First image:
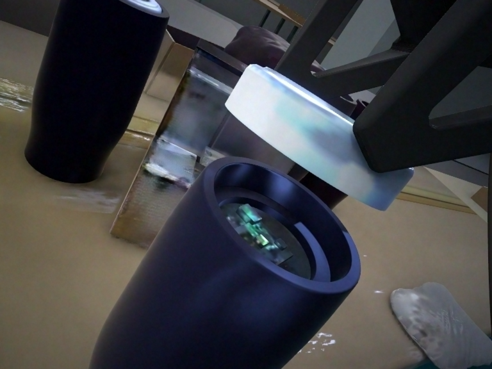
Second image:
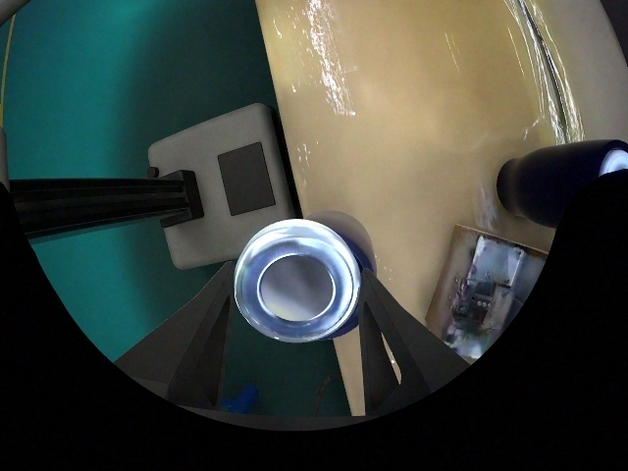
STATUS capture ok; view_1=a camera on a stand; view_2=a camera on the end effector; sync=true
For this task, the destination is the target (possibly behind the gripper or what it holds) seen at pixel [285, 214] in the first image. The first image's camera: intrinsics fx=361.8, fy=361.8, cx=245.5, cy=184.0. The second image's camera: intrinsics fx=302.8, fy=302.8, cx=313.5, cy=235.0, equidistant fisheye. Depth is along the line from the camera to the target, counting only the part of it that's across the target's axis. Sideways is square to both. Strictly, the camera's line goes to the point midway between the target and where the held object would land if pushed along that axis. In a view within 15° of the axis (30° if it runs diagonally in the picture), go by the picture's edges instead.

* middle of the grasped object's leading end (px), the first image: [304, 153]
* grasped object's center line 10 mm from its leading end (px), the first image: [323, 127]
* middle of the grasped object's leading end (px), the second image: [296, 278]
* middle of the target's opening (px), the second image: [315, 287]
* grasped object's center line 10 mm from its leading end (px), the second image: [297, 286]
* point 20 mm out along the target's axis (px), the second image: [310, 299]
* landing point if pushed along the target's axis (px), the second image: [306, 264]
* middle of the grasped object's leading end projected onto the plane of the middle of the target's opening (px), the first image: [258, 216]
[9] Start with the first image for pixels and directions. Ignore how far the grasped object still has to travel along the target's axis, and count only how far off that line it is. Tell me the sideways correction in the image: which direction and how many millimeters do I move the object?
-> Right, 7.5 mm
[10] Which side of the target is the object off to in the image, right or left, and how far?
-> Left, 7.5 mm
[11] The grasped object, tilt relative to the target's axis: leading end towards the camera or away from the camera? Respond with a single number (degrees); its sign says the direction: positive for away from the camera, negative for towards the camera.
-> -12
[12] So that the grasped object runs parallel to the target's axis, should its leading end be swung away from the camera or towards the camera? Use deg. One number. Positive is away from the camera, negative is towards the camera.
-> 12
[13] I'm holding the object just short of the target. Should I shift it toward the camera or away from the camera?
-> I should shift it away from the camera.
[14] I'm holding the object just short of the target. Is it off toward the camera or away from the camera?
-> It's off toward the camera.
